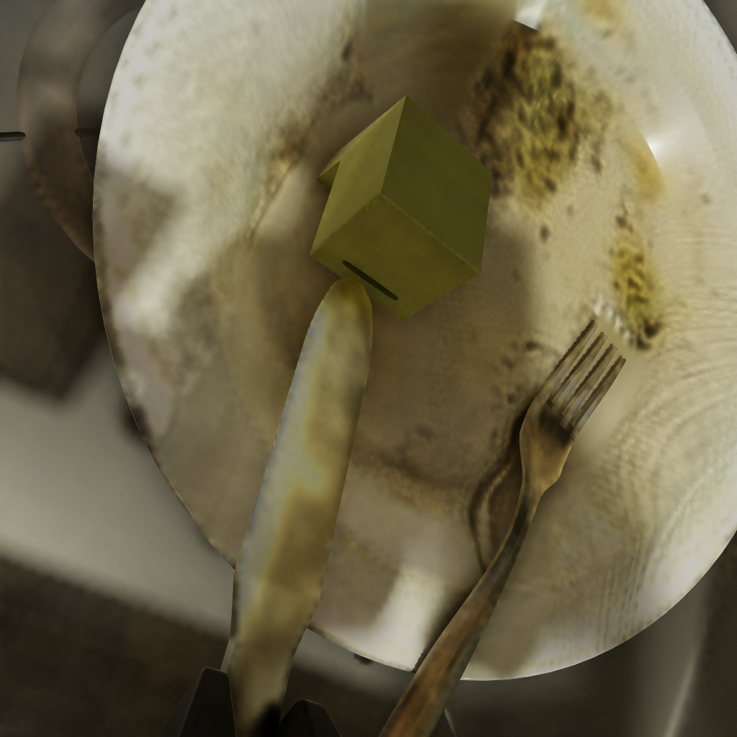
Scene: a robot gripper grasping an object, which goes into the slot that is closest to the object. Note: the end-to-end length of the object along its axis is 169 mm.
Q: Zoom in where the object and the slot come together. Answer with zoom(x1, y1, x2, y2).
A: zoom(170, 180, 560, 570)
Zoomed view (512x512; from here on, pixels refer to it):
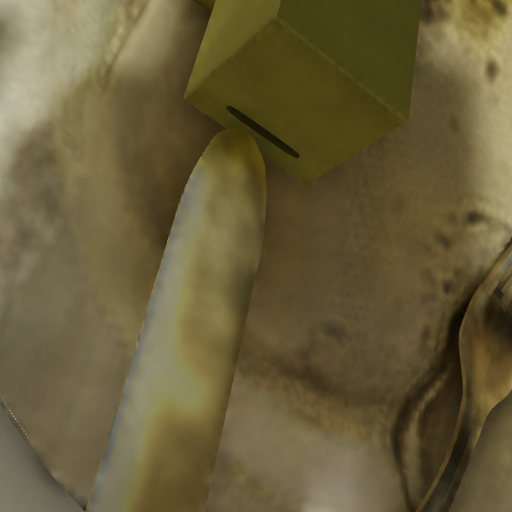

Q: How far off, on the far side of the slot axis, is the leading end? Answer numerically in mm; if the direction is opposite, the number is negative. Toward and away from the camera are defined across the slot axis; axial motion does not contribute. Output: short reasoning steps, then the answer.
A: Leading end at (245,133), slot at (263,132)
Gap along the axis ≈ 7.0 mm
Pushed straight in, it lands at (252,107)
Its miss has a component of 21.6 px towards the camera
Scale that way ≈ 3.52 px/mm
Offset = 21.6 / 3.52 = 6.1 mm
Answer: -6.1

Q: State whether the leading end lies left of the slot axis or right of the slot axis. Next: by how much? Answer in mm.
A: 3.3 mm left

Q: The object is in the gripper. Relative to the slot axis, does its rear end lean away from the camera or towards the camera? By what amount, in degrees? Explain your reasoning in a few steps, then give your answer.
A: Leading end at (245,133)
50 mm back along its center line: (184,360)
If it were straight, that would be at (185,364)
The difference has a component of 3.3 px towards the camera
At about 2.91 px/mm, that's 3.3 / 2.91 = 1.1 mm
Its rear end leans asin(1.1 / 50) = 1° that way, so its leading end points away from the camera
Answer: 1° towards

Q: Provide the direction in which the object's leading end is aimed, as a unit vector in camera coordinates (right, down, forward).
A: [0.18, -0.78, 0.59]

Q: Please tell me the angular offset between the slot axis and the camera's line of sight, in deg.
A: 47

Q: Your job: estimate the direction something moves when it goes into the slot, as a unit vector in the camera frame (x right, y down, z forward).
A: [0.18, -0.80, 0.58]
